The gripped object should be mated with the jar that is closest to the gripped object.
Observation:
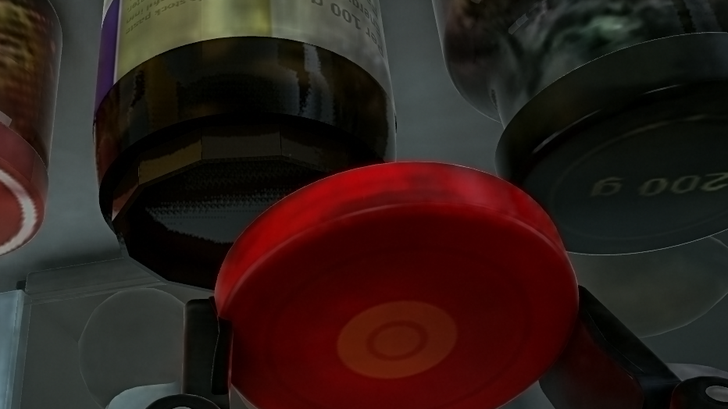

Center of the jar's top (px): x=247, y=234
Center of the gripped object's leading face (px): x=386, y=295
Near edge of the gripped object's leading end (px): x=383, y=161
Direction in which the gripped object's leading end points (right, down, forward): [-0.03, -0.67, 0.74]
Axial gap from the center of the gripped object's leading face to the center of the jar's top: 22.8 mm
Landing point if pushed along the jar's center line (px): x=373, y=192
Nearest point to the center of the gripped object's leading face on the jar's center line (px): x=250, y=332
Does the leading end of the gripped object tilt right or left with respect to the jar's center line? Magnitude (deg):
Left, 2.5°
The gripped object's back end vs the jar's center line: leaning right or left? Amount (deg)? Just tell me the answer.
Right, 2.5°
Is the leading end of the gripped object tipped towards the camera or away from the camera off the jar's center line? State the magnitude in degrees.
Away, 15.7°
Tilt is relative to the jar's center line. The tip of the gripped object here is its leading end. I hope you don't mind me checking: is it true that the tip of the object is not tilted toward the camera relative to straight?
Yes
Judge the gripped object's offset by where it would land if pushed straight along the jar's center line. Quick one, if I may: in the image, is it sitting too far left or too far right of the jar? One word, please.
right
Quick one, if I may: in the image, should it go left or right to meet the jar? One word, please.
left
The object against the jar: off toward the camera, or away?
toward the camera
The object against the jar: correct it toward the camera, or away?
away
